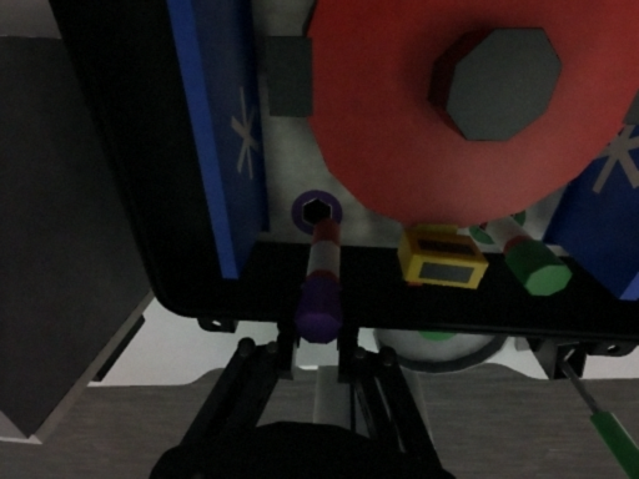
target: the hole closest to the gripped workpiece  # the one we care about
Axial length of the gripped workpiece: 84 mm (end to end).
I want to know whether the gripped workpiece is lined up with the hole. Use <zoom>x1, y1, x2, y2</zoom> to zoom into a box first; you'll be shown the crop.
<zoom>250, 170, 380, 300</zoom>
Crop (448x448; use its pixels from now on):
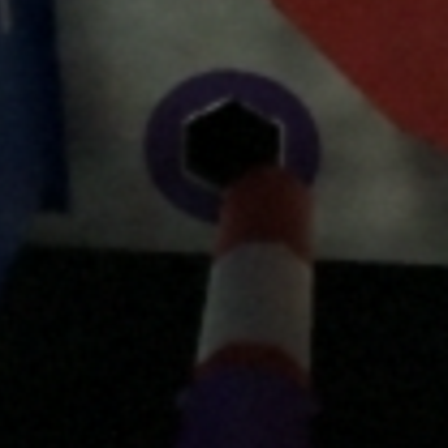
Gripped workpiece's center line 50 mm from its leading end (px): x=254, y=358
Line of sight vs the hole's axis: 27°
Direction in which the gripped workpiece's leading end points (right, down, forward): [0.07, -0.55, 0.83]
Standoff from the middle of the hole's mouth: 5.7 mm
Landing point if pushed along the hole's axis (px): x=272, y=166
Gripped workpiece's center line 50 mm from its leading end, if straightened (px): x=256, y=349
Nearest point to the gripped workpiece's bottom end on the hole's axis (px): x=229, y=166

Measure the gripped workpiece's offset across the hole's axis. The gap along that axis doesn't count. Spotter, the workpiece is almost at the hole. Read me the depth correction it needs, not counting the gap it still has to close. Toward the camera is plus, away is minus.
+1.9 mm

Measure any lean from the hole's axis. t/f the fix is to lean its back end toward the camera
true

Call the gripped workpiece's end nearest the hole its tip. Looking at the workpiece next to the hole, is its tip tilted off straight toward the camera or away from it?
Its tip is tilted off toward the camera.
